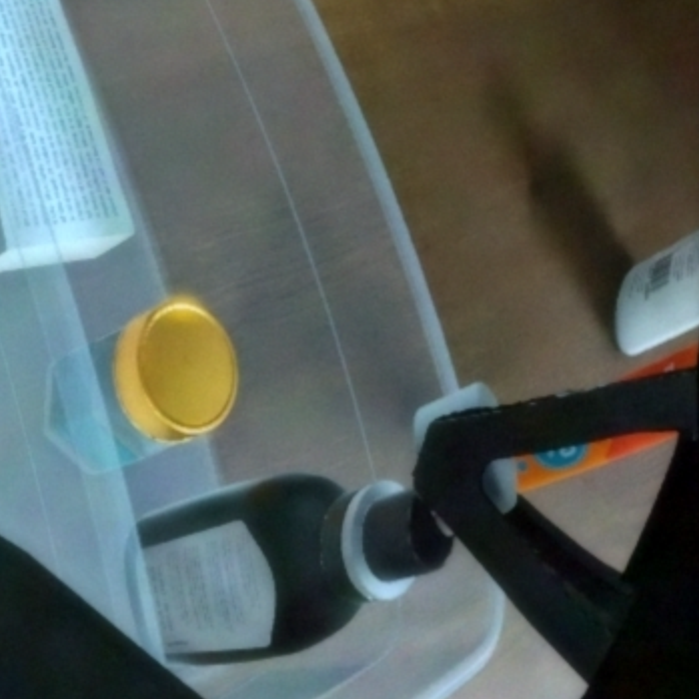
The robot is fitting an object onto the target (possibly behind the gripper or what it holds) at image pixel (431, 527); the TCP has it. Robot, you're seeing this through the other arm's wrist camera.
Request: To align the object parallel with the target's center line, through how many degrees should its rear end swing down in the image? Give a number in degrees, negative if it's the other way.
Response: +5.0
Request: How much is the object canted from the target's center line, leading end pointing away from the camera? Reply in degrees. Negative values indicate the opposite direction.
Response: -22.7
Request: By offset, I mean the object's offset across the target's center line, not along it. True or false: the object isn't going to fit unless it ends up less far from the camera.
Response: False
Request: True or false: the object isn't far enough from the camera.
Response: True
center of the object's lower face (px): (437, 471)
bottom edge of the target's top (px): (436, 572)
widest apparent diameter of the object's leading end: 130 px
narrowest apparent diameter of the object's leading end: 32 px
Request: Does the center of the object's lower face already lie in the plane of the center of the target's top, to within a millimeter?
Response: no
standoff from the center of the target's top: 17 mm
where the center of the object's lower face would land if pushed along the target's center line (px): (384, 488)
